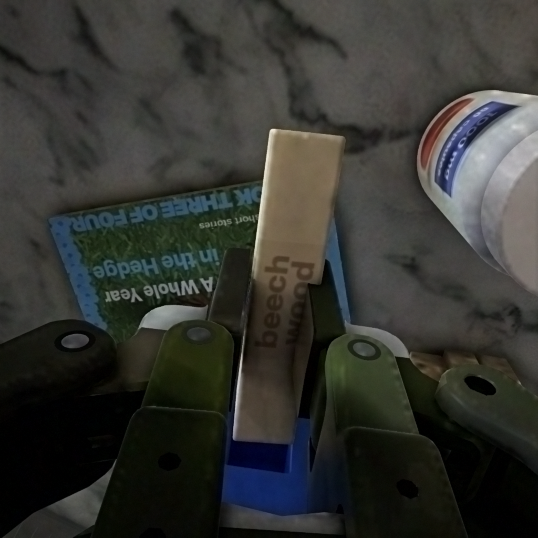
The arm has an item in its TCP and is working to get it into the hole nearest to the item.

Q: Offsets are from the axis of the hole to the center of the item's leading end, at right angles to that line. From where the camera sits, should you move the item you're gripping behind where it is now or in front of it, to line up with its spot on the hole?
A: Behind

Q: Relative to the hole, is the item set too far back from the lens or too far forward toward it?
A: Too far forward toward the lens, 8.7 mm.

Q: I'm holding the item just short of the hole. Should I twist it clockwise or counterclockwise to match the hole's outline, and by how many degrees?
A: Clockwise, 5 degrees.

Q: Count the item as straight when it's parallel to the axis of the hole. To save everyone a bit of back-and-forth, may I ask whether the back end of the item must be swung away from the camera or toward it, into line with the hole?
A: Toward

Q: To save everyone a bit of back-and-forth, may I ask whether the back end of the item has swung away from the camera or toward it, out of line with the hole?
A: Away

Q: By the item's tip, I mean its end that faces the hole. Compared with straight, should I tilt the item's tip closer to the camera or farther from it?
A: Farther from the camera.
